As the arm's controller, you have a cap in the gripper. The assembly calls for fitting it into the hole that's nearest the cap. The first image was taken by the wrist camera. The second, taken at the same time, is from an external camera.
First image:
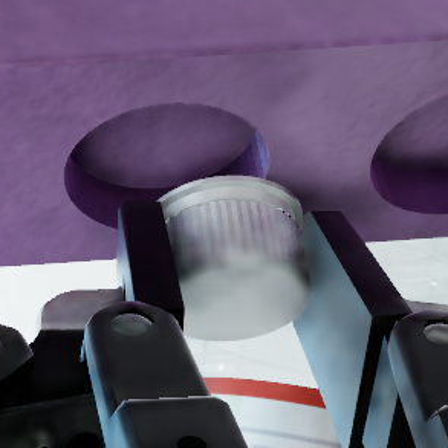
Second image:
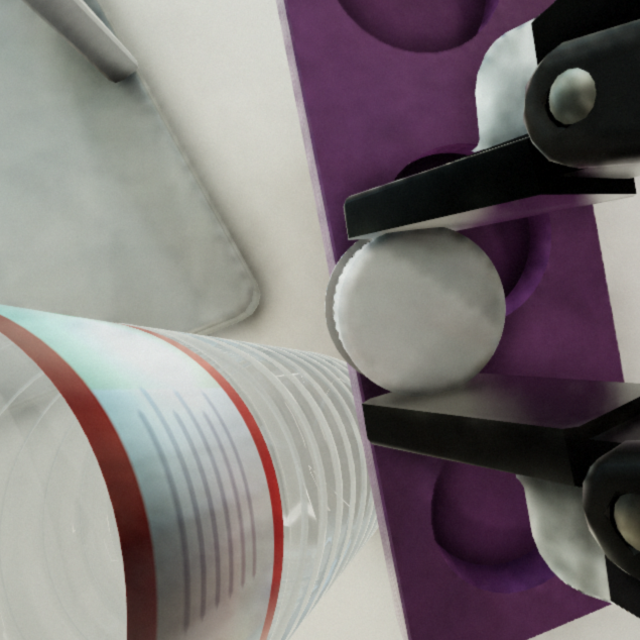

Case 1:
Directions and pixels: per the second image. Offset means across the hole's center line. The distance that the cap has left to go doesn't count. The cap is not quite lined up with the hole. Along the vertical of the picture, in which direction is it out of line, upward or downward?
Downward

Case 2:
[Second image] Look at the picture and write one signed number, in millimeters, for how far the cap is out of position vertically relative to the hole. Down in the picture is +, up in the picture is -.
+12 mm

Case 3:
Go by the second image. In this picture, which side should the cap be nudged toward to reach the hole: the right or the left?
It should be nudged toward the right.

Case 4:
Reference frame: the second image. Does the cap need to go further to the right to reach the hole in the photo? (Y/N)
Y

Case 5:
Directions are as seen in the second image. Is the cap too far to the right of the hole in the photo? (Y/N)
N
